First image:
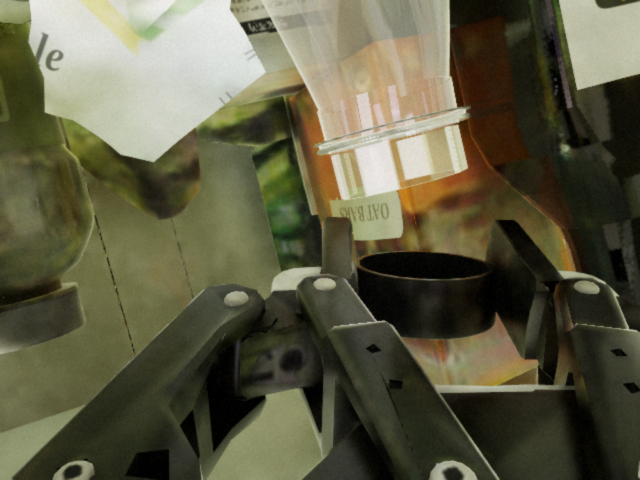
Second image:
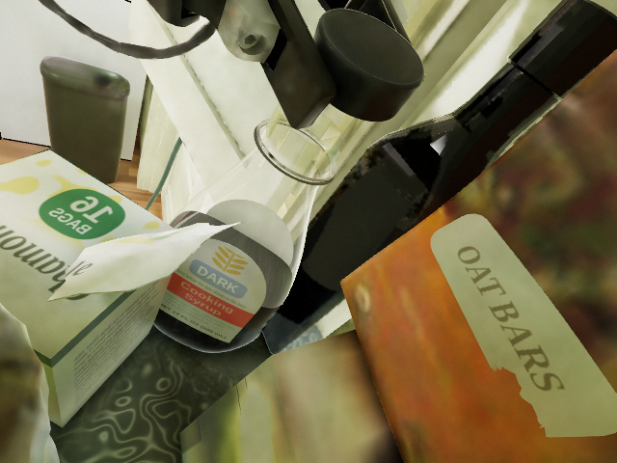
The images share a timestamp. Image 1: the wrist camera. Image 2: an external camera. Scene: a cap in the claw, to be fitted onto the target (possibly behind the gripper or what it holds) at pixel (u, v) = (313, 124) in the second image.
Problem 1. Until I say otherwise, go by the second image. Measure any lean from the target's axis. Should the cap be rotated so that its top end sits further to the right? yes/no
yes
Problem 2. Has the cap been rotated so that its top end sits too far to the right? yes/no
no
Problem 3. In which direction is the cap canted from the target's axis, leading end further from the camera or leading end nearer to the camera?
further
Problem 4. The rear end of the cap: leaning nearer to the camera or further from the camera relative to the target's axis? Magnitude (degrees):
13 deg nearer
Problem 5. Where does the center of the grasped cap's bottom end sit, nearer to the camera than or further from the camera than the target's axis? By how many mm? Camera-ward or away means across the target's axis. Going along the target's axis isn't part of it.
1.7 mm nearer
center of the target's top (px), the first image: (403, 184)
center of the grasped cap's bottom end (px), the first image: (423, 262)
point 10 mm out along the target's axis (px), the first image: (411, 222)
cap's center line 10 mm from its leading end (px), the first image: (422, 298)
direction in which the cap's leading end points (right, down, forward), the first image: [0.00, -0.98, -0.18]
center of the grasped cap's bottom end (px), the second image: (353, 84)
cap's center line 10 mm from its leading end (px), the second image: (367, 59)
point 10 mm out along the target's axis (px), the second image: (326, 104)
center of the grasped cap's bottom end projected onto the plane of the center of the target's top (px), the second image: (322, 132)
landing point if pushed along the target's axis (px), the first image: (405, 183)
